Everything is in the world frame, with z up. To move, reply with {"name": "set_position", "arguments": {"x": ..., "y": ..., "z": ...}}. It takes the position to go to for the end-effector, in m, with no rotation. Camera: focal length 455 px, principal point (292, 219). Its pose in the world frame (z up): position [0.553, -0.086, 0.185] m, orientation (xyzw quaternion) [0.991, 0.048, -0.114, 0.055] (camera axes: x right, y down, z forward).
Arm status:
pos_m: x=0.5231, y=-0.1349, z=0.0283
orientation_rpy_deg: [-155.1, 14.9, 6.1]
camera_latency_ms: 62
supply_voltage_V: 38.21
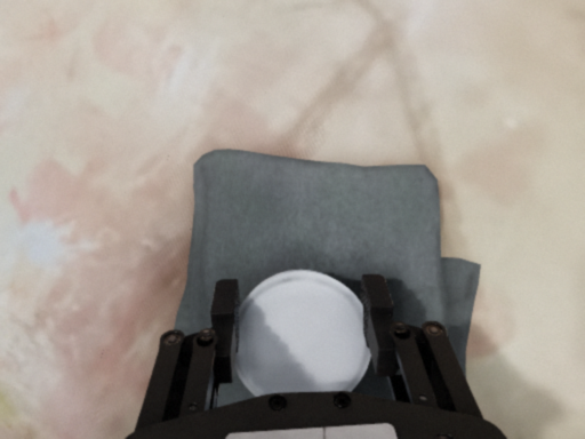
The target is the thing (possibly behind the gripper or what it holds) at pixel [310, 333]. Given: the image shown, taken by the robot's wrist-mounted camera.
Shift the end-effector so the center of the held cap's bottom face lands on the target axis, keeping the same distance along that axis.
{"name": "set_position", "arguments": {"x": 0.5246, "y": -0.1402, "z": 0.0283}}
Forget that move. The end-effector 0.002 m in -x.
{"name": "set_position", "arguments": {"x": 0.5211, "y": -0.1349, "z": 0.0283}}
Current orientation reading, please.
[-155.1, 14.9, 6.1]
